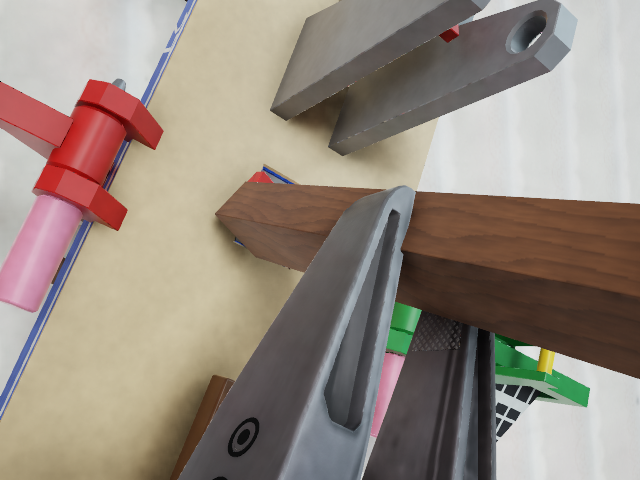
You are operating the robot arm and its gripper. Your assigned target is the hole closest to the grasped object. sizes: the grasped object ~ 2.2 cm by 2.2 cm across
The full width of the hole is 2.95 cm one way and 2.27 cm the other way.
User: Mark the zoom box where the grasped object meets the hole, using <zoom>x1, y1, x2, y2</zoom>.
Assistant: <zoom>80, 110, 350, 380</zoom>
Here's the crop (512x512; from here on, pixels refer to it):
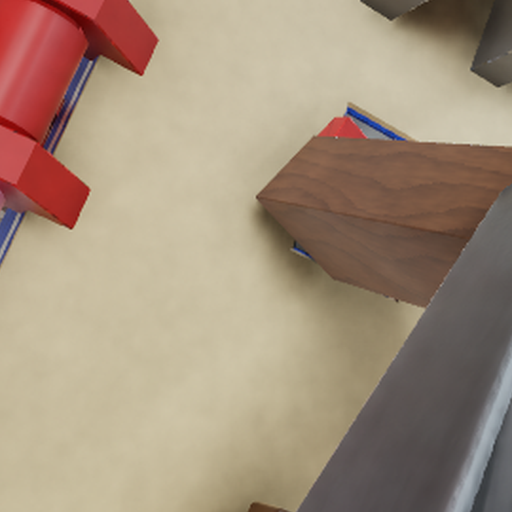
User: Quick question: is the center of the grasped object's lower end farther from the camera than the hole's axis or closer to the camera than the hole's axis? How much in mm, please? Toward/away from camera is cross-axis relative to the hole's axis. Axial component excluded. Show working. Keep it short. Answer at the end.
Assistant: Leading end at (331,195), hole at (373,202)
Gap along the axis ≈ 6.1 mm
Pushed straight in, it lands at (316,199)
Its miss has a component of 54.0 px closer to the camera
Scale that way ≈ 4.59 px/mm
Offset = 54.0 / 4.59 = 11.8 mm
=> closer, 11.8 mm
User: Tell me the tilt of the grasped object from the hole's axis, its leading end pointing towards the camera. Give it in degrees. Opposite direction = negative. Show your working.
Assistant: Leading end at (331,195)
30 mm back along its center line: (405,207)
If it were straight, that would be at (412,172)
The difference has a component of 13.9 px closer to the camera
At about 5.23 px/mm, that's 13.9 / 5.23 = 2.7 mm
Its back end leans asin(2.7 / 30) = 5° that way, so its leading end points farther from the camera
=> -5
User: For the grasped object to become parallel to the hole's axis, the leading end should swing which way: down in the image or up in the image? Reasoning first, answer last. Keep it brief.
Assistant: Leading end at (331,195)
30 mm back along its center line: (405,207)
If it were straight, that would be at (412,172)
The difference has a component of 31.8 px down in the image
At about 6.13 px/mm, that's 31.8 / 6.13 = 5.2 mm
Its back end leans asin(5.2 / 30) = 10° that way, so its leading end points up in the image
=> down
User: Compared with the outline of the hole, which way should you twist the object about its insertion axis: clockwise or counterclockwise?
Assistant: Twist it counterclockwise.
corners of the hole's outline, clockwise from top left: (349,103), (447,159), (397,300), (292,249)
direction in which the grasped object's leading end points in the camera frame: [-0.50, -0.10, 0.86]
